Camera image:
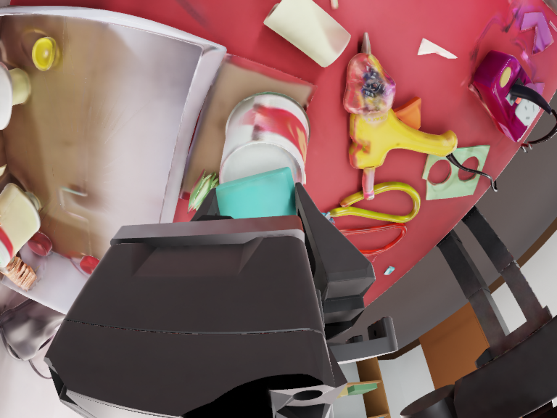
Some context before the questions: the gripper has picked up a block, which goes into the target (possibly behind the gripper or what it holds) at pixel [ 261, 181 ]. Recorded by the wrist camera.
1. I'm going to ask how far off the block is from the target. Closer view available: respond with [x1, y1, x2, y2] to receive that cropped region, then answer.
[140, 80, 330, 270]
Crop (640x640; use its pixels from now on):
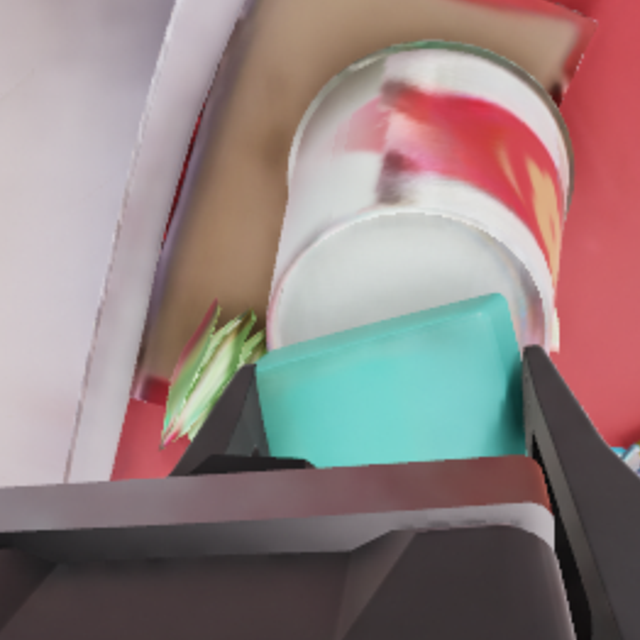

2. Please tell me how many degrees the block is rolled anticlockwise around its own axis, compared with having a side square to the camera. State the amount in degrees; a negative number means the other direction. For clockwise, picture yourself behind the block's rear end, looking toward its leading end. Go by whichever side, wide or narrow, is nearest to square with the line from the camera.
17

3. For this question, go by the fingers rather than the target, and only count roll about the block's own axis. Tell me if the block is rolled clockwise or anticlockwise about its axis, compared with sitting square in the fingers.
Anticlockwise

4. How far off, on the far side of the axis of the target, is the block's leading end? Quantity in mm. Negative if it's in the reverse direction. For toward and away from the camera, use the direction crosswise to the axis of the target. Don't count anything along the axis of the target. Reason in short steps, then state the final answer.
Leading end at (409, 413), target at (410, 341)
Gap along the axis ≈ 2.8 mm
Pushed straight in, it lands at (409, 404)
Its miss has a component of 62.9 px further from the camera
Scale that way ≈ 4.36 px/mm
Offset = 62.9 / 4.36 = 14.4 mm
So: 14.4

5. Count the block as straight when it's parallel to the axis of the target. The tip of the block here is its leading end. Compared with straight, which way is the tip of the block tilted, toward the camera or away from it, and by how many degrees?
Away from the camera, 7°
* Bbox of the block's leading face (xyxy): [257, 287, 549, 520]
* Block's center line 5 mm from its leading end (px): (408, 427)
